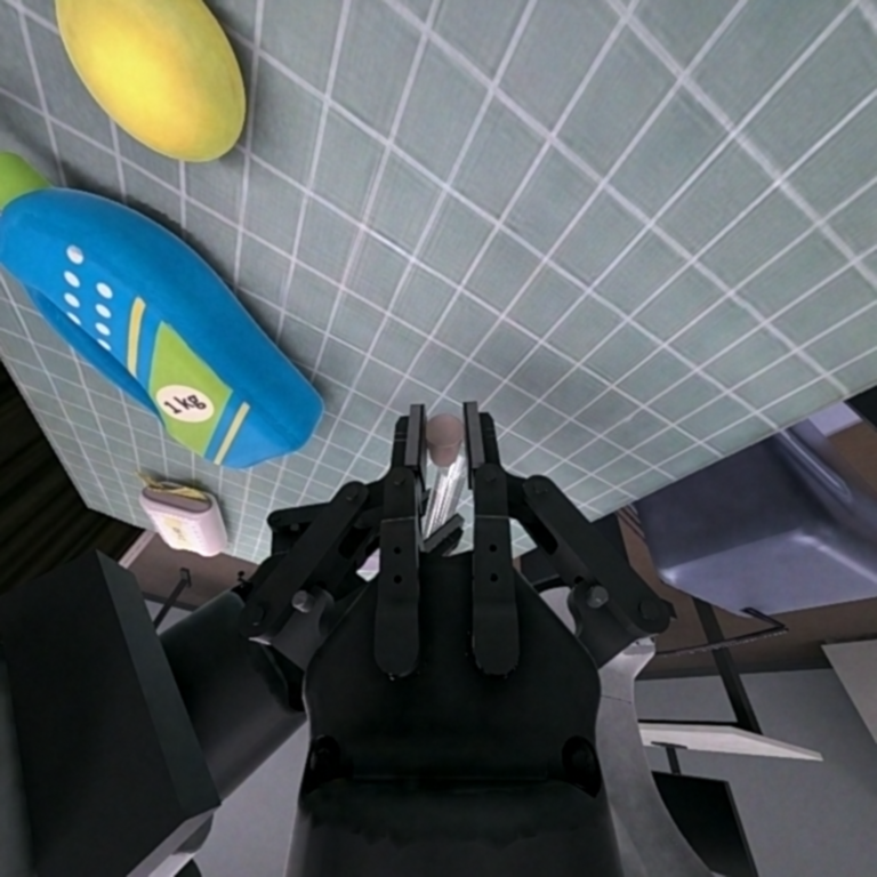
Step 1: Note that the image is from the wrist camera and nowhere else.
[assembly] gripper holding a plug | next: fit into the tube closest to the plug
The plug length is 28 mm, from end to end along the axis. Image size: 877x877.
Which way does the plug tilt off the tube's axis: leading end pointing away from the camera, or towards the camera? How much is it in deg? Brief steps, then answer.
Leading end at (443, 455)
20 mm back along its center line: (444, 437)
If it were straight, that would be at (449, 431)
The difference has a component of 6.3 px towards the camera
At about 1.41 px/mm, that's 6.3 / 1.41 = 4.5 mm
Its back end leans asin(4.5 / 20) = 13° that way, so its leading end points away from the camera
Answer: Away, 13°

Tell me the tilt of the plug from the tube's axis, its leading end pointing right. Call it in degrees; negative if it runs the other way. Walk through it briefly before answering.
Leading end at (443, 455)
20 mm back along its center line: (444, 437)
If it were straight, that would be at (449, 431)
The difference has a component of 3.2 px left
At about 1.95 px/mm, that's 3.2 / 1.95 = 1.6 mm
Its back end leans asin(1.6 / 20) = 5° that way, so its leading end points right
Answer: 5

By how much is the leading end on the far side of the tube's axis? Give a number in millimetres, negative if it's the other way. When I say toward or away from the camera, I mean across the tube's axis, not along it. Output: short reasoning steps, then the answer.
Leading end at (443, 455), tube at (453, 465)
Gap along the axis ≈ 5.5 mm
Pushed straight in, it lands at (442, 461)
Its miss has a component of 1.0 px away from the camera
Scale that way ≈ 1.36 px/mm
Offset = 1.0 / 1.36 = 0.7 mm
Answer: 0.7
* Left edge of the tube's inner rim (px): (438, 461)
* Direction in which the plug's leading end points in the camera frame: [0.00, 0.51, 0.86]
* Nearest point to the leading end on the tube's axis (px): (454, 459)
